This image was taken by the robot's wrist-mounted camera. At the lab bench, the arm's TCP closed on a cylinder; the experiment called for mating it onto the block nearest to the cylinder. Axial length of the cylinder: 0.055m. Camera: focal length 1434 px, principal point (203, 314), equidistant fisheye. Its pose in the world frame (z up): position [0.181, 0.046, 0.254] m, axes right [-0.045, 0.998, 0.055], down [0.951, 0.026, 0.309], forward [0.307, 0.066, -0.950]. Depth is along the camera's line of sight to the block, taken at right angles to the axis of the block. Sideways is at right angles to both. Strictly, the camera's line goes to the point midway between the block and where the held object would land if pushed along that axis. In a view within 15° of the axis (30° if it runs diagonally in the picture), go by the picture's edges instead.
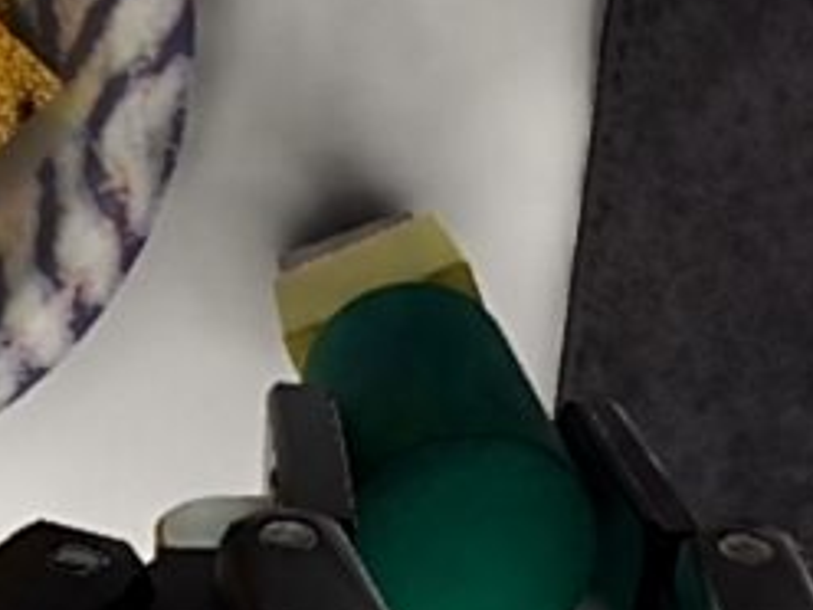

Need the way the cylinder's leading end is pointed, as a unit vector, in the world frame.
[-0.02, 0.06, -1.00]
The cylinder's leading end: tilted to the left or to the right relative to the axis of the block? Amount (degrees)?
Right, 4 degrees
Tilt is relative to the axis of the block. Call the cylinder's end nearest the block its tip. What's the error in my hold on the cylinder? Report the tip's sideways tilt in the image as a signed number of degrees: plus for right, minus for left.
4°
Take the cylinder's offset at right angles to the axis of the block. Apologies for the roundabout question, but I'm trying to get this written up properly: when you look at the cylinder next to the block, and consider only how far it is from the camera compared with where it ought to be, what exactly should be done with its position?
Move it farther from the camera
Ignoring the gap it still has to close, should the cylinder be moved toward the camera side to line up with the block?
No
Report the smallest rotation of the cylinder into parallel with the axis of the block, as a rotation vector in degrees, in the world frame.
[-4, -1, 0]
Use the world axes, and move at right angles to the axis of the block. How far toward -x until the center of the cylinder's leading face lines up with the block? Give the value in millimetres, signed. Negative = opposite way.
-3
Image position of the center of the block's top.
(409, 383)
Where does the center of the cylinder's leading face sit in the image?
(407, 380)
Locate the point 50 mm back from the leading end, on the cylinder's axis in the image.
(461, 546)
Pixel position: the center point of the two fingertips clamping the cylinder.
(435, 462)
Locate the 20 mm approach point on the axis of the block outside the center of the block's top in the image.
(437, 435)
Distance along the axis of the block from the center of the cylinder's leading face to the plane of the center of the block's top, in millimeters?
7 mm
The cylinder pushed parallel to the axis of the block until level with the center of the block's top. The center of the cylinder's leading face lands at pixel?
(398, 364)
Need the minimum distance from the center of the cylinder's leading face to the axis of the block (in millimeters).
4 mm
